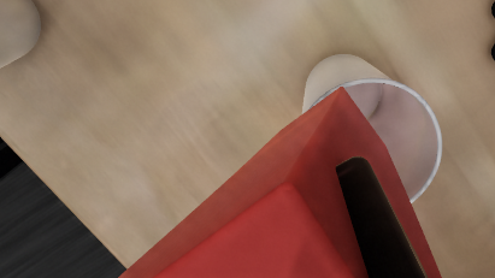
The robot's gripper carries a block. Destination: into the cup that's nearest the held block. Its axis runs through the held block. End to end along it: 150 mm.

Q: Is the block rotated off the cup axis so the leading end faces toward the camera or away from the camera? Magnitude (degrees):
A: 20° away

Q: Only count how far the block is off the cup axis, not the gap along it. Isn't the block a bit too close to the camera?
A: Yes

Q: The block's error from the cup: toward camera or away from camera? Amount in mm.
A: Toward camera, 19.7 mm.

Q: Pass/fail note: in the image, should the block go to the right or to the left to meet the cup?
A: To the right

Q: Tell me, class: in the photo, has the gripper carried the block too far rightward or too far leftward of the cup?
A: It has carried it too far leftward.
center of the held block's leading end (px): (333, 138)
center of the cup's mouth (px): (369, 152)
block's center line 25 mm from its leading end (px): (329, 150)
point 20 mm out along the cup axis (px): (379, 175)
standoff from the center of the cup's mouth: 9.4 mm
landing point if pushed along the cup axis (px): (330, 129)
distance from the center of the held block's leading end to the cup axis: 24.4 mm
